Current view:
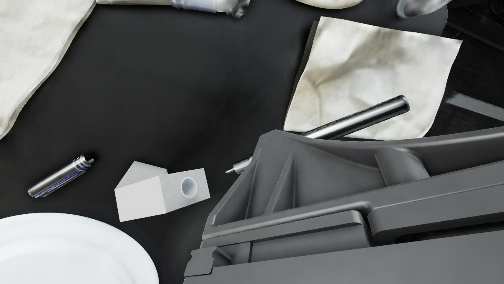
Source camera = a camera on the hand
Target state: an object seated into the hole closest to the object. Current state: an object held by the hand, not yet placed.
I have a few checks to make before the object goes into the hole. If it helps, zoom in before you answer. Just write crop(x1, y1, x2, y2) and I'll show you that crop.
crop(170, 140, 270, 240)
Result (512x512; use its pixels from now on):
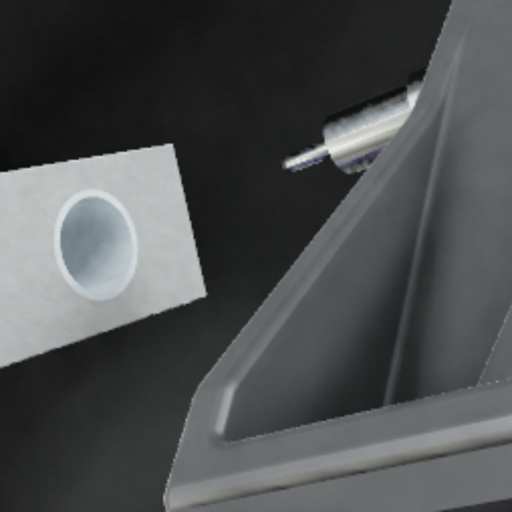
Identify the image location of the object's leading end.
x=283, y=165
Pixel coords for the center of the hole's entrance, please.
x=97, y=244
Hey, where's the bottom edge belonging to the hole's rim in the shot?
x=108, y=291
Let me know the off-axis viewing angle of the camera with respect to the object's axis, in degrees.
57
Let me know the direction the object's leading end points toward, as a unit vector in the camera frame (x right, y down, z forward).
[-0.84, 0.36, 0.41]
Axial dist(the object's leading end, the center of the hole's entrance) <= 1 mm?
No
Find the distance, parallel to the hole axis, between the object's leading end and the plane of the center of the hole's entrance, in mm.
26 mm
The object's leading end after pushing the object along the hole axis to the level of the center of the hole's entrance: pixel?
x=134, y=206
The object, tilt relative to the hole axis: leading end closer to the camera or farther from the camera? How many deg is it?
4 degrees closer
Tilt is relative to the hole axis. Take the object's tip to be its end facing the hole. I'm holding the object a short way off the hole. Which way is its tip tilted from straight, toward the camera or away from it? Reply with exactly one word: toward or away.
toward
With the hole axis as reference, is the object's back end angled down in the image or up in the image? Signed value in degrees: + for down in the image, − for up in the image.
-5
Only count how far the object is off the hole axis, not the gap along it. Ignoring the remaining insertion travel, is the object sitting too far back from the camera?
Yes.
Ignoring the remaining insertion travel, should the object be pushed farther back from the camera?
No.
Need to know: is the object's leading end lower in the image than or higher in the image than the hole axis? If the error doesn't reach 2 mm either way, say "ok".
Higher
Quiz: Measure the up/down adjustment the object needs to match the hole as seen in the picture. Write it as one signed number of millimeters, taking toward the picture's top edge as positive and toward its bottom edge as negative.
-4 mm
